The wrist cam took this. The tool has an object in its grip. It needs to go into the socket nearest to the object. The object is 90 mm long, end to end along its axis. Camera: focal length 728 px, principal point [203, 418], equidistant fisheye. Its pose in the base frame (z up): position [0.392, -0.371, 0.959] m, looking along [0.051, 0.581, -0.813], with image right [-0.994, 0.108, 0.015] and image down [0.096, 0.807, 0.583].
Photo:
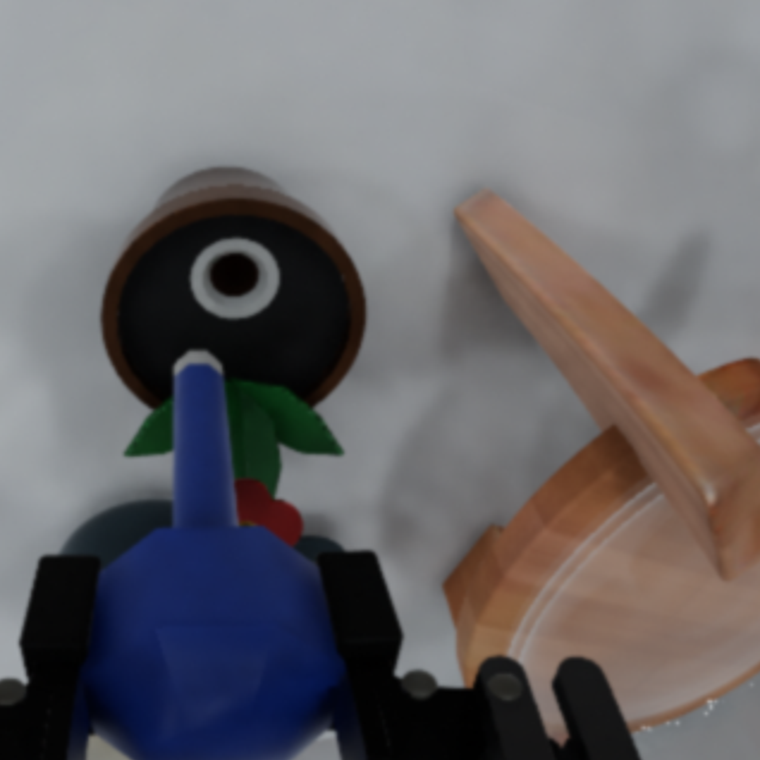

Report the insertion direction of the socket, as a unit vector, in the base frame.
[0.00, 0.00, -1.00]
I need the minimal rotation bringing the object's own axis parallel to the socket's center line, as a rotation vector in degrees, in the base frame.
[-1, 1, 0]
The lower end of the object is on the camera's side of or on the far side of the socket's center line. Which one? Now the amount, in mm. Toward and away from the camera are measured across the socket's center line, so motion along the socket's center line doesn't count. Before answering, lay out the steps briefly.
Leading end at [197, 367], socket at [235, 279]
Gap along the axis ≈ 33.3 mm
Pushed straight in, it lands at [196, 298]
Its miss has a component of 16.0 px away from the camera
Scale that way ≈ 3.61 px/mm
Offset = 16.0 / 3.61 = 4.4 mm
=> far side, 4.4 mm
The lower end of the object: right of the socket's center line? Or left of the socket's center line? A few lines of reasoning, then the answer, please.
Leading end at [197, 367], socket at [235, 279]
Gap along the axis ≈ 33.3 mm
Pushed straight in, it lands at [196, 298]
Its miss has a component of 39.8 px left
Scale that way ≈ 4.02 px/mm
Offset = 39.8 / 4.02 = 9.9 mm
=> left
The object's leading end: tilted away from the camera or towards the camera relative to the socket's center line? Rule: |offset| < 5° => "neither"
neither
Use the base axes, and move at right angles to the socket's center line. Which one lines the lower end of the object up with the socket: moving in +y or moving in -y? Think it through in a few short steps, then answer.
Move right ≈ 9.9 mm, along [-1.00, 0.04, 0.00]
Move away from the camera ≈ -4.4 mm, along [0.04, 1.00, 0.00]
y: 9.9 × 0.04 + -4.4 × 1.0 = -4.0 mm
=> -y
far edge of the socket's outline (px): [236, 306]
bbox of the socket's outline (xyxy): [204, 251, 265, 306]
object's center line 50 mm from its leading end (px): [205, 531]
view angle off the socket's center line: 25°
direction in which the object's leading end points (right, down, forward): [-0.03, -0.57, 0.82]
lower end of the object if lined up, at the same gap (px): [243, 346]
